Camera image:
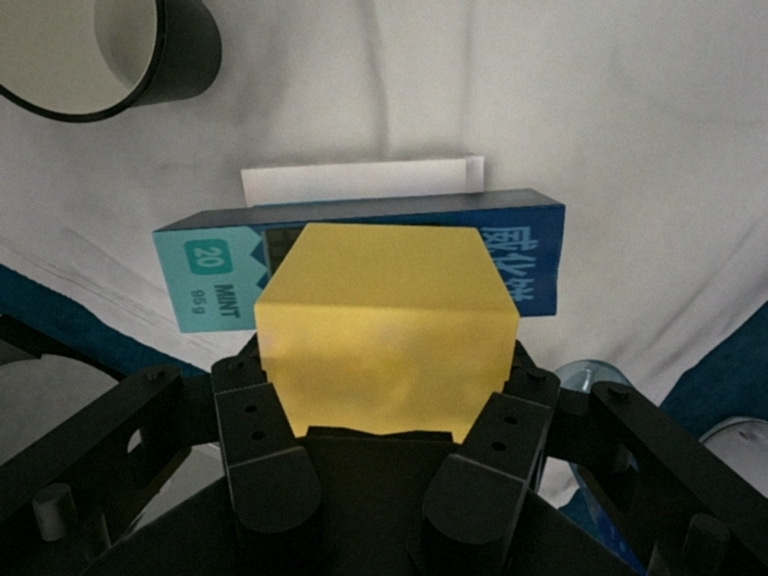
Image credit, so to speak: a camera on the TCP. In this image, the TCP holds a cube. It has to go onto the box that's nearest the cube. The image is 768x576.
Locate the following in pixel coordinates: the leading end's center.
(389, 299)

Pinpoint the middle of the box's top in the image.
(356, 274)

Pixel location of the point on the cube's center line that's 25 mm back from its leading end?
(387, 329)

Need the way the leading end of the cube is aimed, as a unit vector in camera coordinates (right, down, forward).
[0.03, -0.44, 0.90]

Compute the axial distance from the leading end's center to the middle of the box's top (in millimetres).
11

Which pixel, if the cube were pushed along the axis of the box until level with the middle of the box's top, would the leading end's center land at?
(389, 290)

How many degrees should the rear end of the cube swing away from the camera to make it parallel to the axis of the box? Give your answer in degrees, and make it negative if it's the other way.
-4

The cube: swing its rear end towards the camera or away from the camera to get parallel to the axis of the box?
towards

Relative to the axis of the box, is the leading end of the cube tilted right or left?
left

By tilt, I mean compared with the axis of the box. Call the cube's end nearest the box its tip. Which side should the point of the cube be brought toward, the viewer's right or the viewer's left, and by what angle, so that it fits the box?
The viewer's right, 2°

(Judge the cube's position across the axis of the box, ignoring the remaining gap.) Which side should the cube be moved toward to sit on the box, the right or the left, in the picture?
left

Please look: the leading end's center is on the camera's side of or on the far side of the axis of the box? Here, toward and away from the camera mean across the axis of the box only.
far side

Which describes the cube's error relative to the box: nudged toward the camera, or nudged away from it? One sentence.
It's nudged away from the camera.

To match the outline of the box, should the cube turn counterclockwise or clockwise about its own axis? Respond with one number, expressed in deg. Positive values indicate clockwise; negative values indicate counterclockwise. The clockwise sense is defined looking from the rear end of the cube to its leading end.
-6
